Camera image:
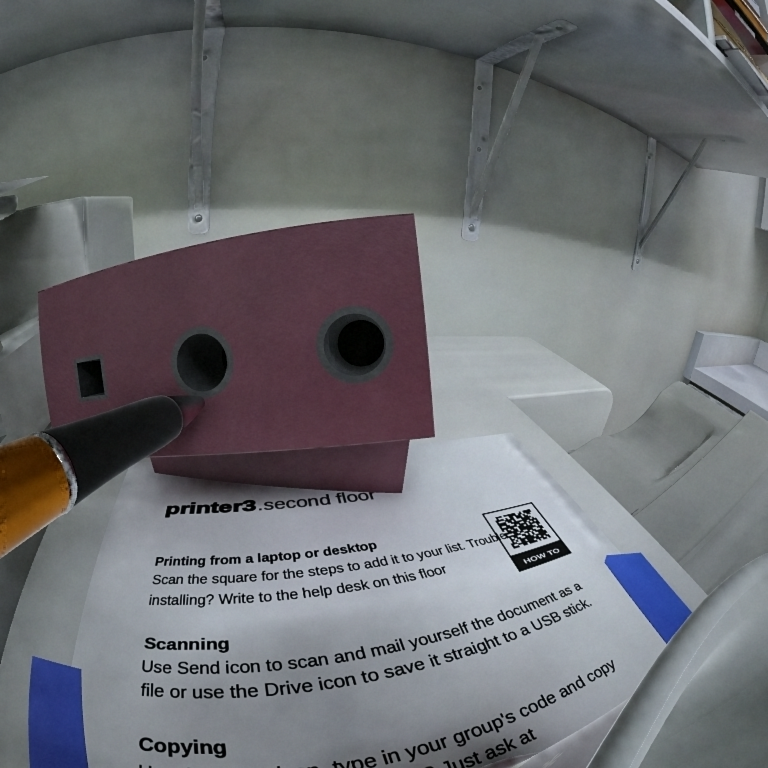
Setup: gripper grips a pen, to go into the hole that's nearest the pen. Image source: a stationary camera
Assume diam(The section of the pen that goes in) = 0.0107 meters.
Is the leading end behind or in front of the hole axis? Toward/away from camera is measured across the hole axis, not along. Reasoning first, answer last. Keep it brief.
Leading end at [199, 402], hole at [201, 362]
Gap along the axis ≈ 0.6 mm
Pushed straight in, it lands at [200, 402]
Its miss has a component of 10.1 px away from the viewer
Scale that way ≈ 3.31 px/mm
Offset = 10.1 / 3.31 = 3.1 mm
Answer: Behind
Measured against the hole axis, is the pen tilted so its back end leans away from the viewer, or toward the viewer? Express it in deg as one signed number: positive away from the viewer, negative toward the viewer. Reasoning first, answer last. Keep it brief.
If it were straight, the pen would be seen about 28° from end-on
It's seen about 28° from end-on
Its back end leans 28 - 28 = 0°
Answer: 0
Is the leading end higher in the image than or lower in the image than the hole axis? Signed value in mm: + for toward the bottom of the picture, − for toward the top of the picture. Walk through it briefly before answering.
Leading end at [199, 402], hole at [201, 362]
Gap along the axis ≈ 0.6 mm
Pushed straight in, it lands at [200, 402]
Its miss has a component of 38.1 px toward the bottom of the picture
Scale that way ≈ 3.84 px/mm
Offset = 38.1 / 3.84 = 9.9 mm
Answer: +9.9
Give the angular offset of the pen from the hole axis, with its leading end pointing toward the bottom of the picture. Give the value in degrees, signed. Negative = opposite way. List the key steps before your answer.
Leading end at [199, 402]
50 mm back along its center line: [67, 463]
If it were straight, that would be at [65, 455]
The difference has a component of 8.1 px toward the bottom of the picture
At about 6.69 px/mm, that's 8.1 / 6.69 = 1.2 mm
Its back end leans asin(1.2 / 50) = 1° that way, so its leading end points toward the top of the picture
Answer: -1
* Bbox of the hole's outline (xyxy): [176, 333, 226, 391]
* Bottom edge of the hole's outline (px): [207, 390]
